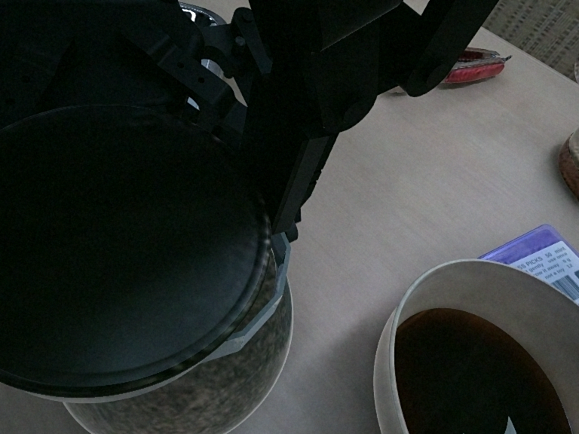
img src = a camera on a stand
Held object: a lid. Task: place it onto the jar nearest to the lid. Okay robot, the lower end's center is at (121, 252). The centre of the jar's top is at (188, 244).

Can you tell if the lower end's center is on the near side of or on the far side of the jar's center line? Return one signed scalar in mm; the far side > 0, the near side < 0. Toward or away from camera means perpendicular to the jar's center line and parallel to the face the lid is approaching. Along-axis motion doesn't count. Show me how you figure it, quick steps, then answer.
Lower end at (121, 252), jar at (188, 244)
Gap along the axis ≈ 7.8 mm
Pushed straight on, it lands at (126, 266)
Its miss has a component of 11.9 px to the near side
Scale that way ≈ 3.09 px/mm
Offset = 11.9 / 3.09 = 3.9 mm
Final answer: -3.9

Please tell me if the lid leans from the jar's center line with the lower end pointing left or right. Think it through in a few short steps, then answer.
Lower end at (121, 252)
10 mm back along its center line: (118, 236)
If it were straight, that would be at (115, 230)
The difference has a component of 2.5 px right
At about 4.84 px/mm, that's 2.5 / 4.84 = 0.5 mm
Its upper end leans asin(0.5 / 10) = 3° that way, so its lower end points left
Final answer: left

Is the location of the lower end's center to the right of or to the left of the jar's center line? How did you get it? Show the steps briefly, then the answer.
Lower end at (121, 252), jar at (188, 244)
Gap along the axis ≈ 7.8 mm
Pushed straight on, it lands at (126, 266)
Its miss has a component of 64.9 px left
Scale that way ≈ 3.81 px/mm
Offset = 64.9 / 3.81 = 17.0 mm
Final answer: left

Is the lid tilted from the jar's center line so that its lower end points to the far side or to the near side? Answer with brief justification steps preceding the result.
If it were straight, the lid would be seen about 32° from end-on
It's seen about 22° from end-on
Its upper end leans 32 - 22 = 10° to the near side, so its lower end points to the far side
Final answer: far side
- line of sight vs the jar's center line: 31°
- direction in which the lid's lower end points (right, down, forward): [-0.32, 0.45, 0.84]
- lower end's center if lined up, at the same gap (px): (188, 230)
